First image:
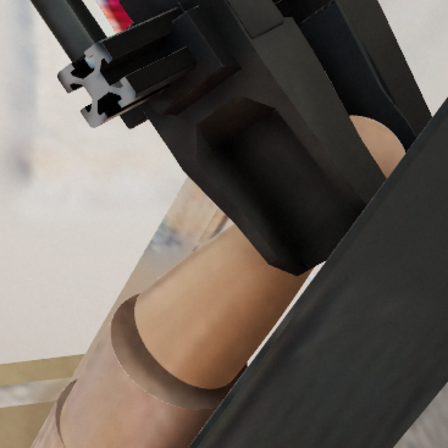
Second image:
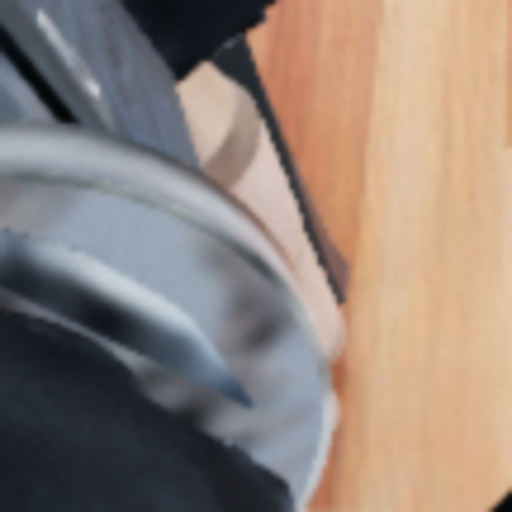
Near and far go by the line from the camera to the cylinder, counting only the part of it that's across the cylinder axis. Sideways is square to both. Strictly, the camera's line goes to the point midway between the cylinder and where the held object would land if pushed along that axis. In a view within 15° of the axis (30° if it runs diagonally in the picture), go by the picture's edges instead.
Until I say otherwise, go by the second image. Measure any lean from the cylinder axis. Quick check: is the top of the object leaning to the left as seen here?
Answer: Yes.

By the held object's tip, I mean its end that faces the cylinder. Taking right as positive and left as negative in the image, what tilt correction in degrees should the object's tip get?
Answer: -9°

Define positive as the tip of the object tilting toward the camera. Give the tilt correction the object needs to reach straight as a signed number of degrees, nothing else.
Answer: -10

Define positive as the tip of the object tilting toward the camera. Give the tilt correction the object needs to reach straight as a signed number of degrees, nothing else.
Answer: -10
